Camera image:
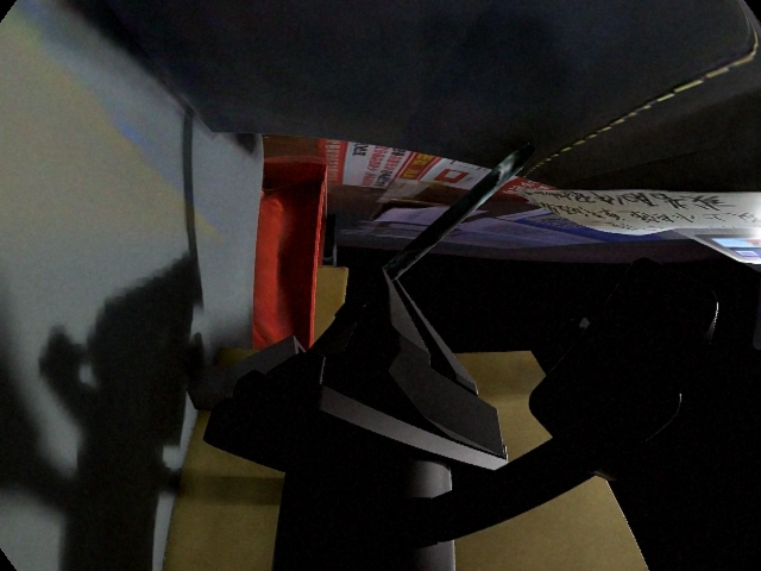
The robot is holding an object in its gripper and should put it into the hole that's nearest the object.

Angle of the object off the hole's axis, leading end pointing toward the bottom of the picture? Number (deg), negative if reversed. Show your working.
Leading end at (337,319)
50 mm back along its center line: (401,262)
If it were straight, that would be at (414,280)
The difference has a component of 19.5 px toward the top of the picture
At about 1.83 px/mm, that's 19.5 / 1.83 = 10.7 mm
Its tail end leans asin(10.7 / 50) = 12° that way, so its leading end points toward the bottom of the picture
=> 12
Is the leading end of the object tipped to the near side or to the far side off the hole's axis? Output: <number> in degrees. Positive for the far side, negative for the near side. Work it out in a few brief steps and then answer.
If it were straight, the object would be seen about 84° from end-on
It's seen about 61° from end-on
Its tail end leans 84 - 61 = 23° to the near side, so its leading end points to the far side
=> 23
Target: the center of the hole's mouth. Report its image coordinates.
(302,354)
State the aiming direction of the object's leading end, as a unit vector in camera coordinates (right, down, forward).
[-0.71, 0.62, 0.32]
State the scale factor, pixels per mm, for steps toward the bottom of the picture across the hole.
1.8
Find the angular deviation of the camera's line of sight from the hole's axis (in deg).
76°
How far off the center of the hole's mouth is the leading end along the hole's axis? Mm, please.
25.5 mm
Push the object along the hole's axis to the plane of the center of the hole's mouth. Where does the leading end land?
(298,339)
